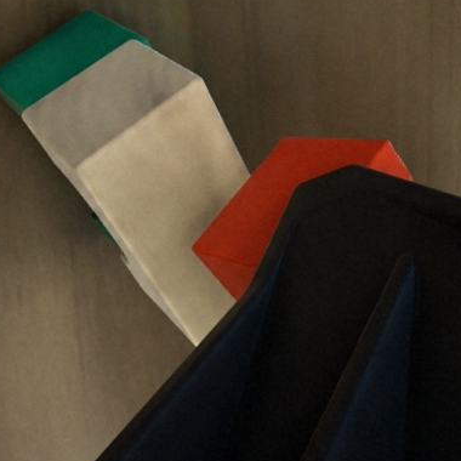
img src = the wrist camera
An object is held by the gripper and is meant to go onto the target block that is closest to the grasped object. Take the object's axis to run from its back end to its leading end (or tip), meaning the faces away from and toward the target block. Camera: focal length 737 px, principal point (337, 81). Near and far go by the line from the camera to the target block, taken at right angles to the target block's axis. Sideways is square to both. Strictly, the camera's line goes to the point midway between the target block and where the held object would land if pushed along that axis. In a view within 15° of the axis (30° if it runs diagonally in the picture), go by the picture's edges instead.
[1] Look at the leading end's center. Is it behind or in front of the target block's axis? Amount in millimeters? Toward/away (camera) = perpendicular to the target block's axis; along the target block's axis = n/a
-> 15.0 mm behind
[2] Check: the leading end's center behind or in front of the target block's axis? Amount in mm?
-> 15.0 mm behind
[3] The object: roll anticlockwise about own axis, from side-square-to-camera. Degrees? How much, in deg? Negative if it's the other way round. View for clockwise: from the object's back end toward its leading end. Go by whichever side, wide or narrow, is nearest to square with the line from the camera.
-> -30
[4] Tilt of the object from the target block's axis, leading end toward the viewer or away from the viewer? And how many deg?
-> 13° away
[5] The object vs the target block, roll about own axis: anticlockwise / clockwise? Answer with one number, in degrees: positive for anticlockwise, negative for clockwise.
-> 3
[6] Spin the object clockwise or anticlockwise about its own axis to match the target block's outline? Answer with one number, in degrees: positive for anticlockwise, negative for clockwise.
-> -3
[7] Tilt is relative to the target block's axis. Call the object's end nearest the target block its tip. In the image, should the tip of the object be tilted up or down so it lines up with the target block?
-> up
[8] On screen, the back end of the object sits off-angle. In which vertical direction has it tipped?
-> Up
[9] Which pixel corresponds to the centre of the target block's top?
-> (204, 226)
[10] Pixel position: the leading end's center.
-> (320, 290)
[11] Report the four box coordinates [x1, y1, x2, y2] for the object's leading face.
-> [188, 133, 421, 439]
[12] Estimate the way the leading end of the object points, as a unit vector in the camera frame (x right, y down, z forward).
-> [-0.68, 0.06, 0.73]
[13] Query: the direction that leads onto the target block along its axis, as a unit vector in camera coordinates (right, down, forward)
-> [-0.68, -0.29, 0.68]
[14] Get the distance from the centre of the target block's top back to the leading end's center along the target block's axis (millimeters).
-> 22.9
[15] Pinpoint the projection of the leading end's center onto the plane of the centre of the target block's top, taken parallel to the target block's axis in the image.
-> (253, 241)
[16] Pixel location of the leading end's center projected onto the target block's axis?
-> (271, 278)
